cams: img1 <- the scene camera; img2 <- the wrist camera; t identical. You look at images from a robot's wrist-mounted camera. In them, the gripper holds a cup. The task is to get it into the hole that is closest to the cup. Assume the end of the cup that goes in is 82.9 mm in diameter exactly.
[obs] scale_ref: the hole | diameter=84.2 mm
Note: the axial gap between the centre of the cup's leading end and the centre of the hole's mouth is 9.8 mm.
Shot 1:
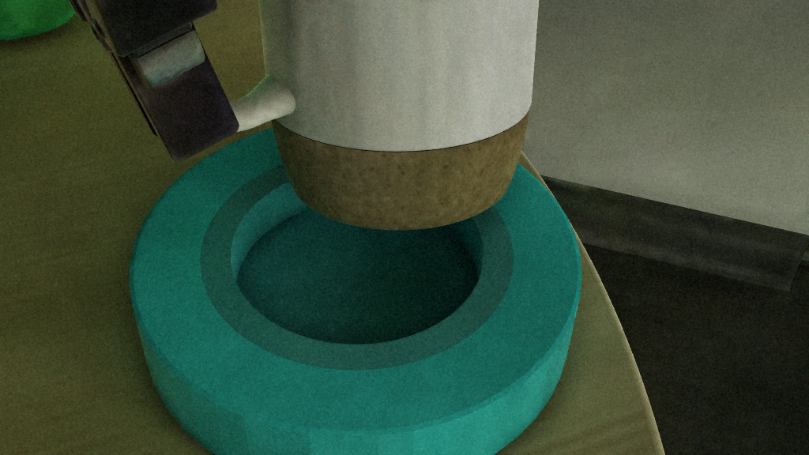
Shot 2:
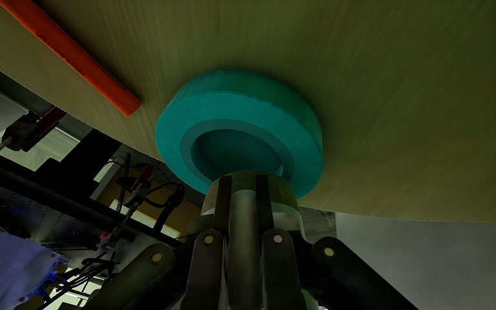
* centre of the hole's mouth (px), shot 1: (357, 247)
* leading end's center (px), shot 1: (400, 179)
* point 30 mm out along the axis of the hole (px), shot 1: (357, 178)
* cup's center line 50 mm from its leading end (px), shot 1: (399, 40)
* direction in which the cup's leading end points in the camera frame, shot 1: [0.01, 0.87, 0.49]
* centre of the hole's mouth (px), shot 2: (235, 164)
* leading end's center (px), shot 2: (249, 190)
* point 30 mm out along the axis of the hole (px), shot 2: (227, 192)
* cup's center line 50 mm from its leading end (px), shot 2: (251, 245)
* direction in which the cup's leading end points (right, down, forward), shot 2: [-0.03, -0.80, 0.60]
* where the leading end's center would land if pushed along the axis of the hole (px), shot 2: (251, 182)
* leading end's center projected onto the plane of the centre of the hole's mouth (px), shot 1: (400, 200)
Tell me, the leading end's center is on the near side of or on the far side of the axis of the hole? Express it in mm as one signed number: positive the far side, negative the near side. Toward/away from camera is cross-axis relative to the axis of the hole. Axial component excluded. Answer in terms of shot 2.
21
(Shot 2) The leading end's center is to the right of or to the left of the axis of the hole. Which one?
right
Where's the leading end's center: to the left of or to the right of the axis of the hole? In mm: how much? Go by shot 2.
right, 18 mm
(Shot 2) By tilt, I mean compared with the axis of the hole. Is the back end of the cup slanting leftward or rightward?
It slants rightward.
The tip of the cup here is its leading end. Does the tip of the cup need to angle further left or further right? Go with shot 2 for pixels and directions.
Further right
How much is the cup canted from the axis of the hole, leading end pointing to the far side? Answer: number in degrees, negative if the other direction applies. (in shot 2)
-2.4
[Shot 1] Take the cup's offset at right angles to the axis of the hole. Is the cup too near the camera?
No
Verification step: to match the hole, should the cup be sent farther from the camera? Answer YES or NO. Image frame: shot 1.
NO
